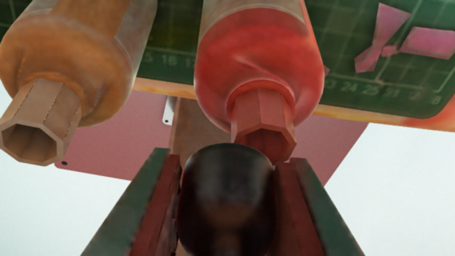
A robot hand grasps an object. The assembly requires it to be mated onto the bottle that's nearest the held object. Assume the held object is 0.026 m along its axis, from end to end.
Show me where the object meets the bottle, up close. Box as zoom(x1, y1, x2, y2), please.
zoom(110, 26, 340, 256)
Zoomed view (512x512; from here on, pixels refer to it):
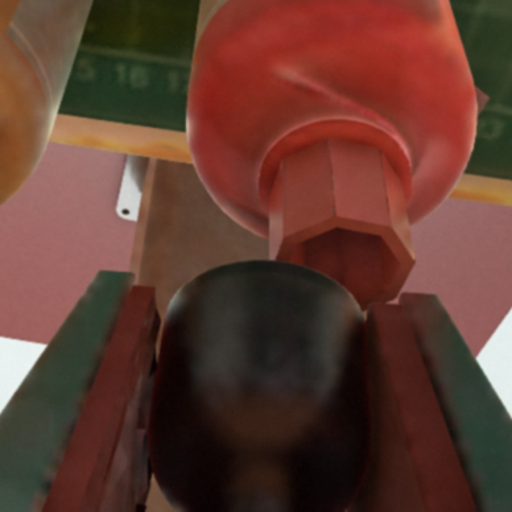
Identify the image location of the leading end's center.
(264, 328)
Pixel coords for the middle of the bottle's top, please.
(342, 269)
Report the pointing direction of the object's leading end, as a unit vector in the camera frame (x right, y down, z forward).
[0.04, -0.67, 0.74]
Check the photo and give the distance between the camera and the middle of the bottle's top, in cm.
8.7 cm
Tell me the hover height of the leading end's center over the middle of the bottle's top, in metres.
0.0078 m
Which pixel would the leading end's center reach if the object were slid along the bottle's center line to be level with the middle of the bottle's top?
(265, 269)
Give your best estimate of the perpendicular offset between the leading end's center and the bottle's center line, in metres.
0.0078 m
